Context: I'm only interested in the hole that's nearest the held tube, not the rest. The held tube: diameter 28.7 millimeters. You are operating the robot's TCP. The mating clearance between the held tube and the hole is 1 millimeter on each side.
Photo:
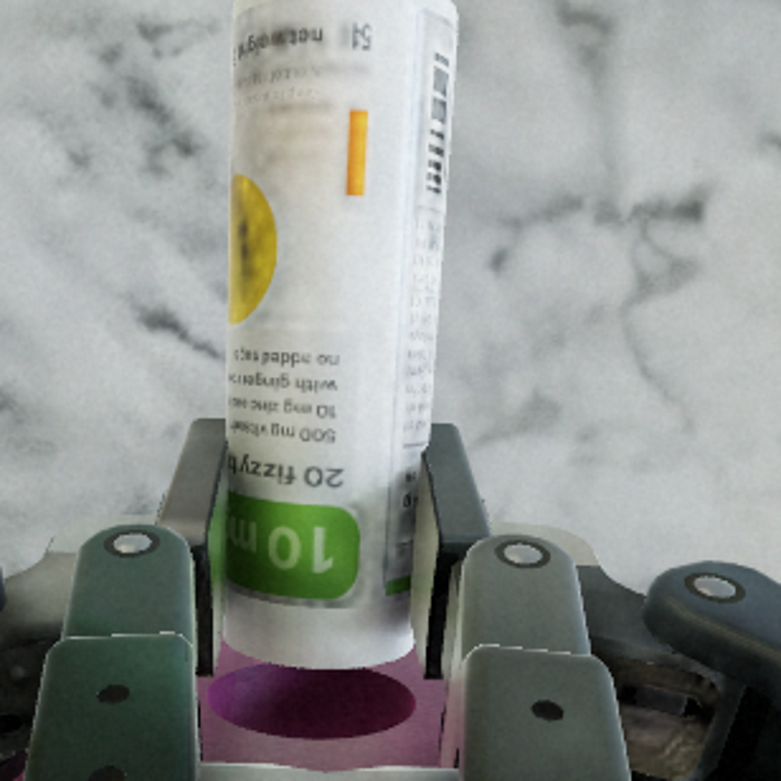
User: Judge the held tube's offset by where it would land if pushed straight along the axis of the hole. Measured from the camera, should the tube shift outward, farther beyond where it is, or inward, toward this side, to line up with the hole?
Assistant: Inward
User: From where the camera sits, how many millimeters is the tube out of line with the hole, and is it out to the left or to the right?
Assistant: 0.8 mm, to the right
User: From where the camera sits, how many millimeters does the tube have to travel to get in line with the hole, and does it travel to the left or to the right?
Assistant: 0.8 mm, to the left
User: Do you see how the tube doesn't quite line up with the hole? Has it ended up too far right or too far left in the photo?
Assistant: It's ended up too far right.
